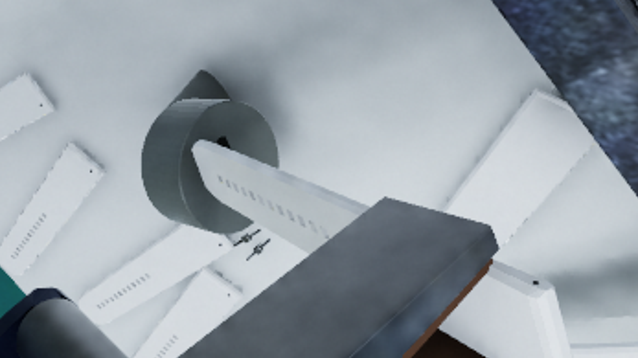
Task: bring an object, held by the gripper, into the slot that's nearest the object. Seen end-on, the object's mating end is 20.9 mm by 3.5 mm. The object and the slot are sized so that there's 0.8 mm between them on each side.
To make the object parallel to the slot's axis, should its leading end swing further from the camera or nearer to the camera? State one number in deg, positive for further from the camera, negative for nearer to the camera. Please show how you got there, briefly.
Leading end at [199, 163]
50 mm back along its center line: [289, 210]
If it were straight, that would be at [323, 184]
The difference has a component of 25.6 px nearer to the camera
At about 2.73 px/mm, that's 25.6 / 2.73 = 9.4 mm
Its back end leans asin(9.4 / 50) = 11° that way, so its leading end points further from the camera
So: -11

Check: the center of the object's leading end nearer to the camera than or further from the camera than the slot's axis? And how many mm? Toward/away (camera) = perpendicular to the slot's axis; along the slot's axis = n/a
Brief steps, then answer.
Leading end at [199, 163], slot at [232, 166]
Gap along the axis ≈ 0.8 mm
Pushed straight in, it lands at [198, 163]
Its miss has a component of 34.3 px nearer to the camera
Scale that way ≈ 2.35 px/mm
Offset = 34.3 / 2.35 = 14.6 mm
So: 14.6 mm nearer

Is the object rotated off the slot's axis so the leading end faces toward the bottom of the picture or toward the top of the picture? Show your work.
Leading end at [199, 163]
50 mm back along its center line: [289, 210]
If it were straight, that would be at [323, 184]
The difference has a component of 30.4 px toward the bottom of the picture
At about 4.07 px/mm, that's 30.4 / 4.07 = 7.5 mm
Its back end leans asin(7.5 / 50) = 9° that way, so its leading end points toward the top of the picture
So: Up

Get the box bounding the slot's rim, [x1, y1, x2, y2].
[213, 134, 250, 199]

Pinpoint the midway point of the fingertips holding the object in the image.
[454, 299]

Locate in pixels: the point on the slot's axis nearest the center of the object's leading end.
[234, 167]

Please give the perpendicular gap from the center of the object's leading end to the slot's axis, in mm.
14.6
